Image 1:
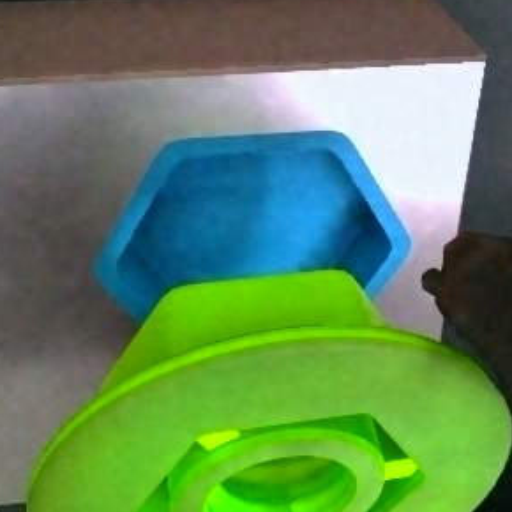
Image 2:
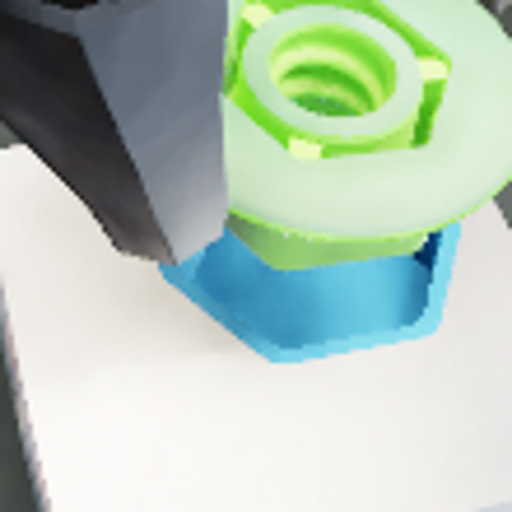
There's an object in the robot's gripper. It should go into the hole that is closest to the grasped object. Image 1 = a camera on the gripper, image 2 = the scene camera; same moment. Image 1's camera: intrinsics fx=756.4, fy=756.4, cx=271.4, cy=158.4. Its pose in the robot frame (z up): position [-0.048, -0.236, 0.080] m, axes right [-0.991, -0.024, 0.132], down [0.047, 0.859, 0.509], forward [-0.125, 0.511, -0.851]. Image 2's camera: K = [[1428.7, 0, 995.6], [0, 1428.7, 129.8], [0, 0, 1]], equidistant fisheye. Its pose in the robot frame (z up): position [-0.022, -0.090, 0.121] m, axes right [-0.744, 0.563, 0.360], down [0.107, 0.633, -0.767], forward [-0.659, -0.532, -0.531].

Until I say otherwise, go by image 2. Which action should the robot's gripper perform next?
Swing the object's back end 4° left and 6° away from the camera, pivoting on its leading end. Move the object 0.7 mm right and 2.5 mm away from the camera. Then slide it straight in.
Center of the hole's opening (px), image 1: [256, 258]
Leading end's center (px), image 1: [256, 369]
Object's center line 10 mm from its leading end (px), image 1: [276, 476]
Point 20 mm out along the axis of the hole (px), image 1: [286, 417]
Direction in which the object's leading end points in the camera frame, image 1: [-0.17, -0.61, 0.78]
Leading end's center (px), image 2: [313, 162]
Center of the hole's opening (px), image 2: [313, 245]
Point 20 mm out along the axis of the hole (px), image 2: [328, 84]
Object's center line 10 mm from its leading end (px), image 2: [329, 84]
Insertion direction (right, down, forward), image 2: [-0.36, 0.77, 0.53]
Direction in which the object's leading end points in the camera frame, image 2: [-0.46, 0.69, 0.56]
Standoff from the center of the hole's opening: 12.8 mm
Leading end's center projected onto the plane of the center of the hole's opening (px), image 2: [305, 262]
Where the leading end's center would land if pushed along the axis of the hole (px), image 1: [242, 276]
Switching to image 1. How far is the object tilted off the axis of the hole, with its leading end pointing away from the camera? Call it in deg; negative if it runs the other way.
-7
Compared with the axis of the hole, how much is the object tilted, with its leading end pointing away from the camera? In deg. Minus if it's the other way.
-7
